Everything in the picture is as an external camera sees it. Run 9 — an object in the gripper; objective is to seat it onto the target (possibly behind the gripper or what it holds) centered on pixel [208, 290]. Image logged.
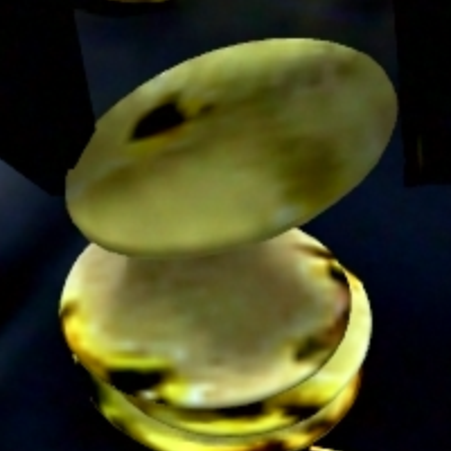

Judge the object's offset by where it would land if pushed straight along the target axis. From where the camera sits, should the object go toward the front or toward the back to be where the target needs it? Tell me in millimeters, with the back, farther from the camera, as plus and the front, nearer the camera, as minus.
-1.0 mm
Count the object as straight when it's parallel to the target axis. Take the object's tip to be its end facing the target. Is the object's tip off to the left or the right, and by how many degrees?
The right, 17°
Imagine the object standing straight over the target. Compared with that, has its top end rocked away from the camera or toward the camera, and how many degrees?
Away from the camera, 3 degrees.
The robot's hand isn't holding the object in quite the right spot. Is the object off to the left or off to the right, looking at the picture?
It's off to the right.
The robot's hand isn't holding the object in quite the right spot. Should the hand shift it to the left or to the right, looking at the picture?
It should shift it to the left.
